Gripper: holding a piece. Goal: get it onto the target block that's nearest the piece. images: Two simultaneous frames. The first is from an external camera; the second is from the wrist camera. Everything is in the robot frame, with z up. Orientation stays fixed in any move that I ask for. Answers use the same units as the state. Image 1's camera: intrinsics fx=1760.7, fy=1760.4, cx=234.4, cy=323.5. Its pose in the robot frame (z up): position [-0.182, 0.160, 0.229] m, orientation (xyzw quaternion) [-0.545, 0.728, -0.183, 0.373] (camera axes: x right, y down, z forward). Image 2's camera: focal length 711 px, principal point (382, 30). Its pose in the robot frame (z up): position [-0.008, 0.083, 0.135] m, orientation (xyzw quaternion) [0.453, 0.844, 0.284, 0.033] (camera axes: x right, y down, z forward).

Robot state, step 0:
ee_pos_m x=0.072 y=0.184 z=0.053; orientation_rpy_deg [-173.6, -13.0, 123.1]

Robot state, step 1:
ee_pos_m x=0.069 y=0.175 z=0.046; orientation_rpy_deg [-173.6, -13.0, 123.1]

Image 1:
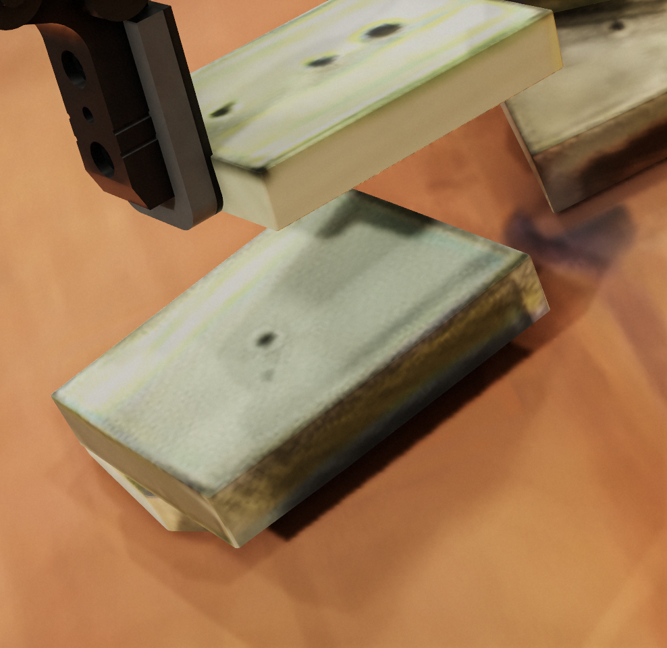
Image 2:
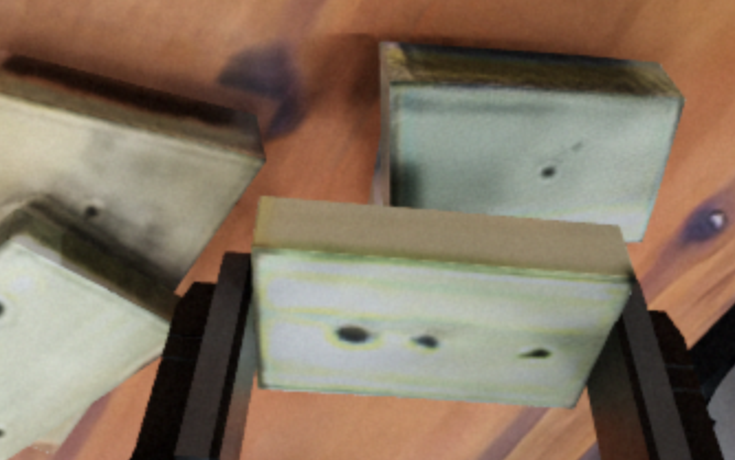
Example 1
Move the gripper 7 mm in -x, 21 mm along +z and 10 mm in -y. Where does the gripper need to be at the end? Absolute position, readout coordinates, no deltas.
x=0.062 y=0.165 z=0.067

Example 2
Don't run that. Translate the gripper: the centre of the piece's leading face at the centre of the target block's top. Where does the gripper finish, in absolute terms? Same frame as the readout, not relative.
x=0.047 y=0.197 z=0.024

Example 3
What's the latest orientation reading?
[-173.6, -13.0, 123.1]
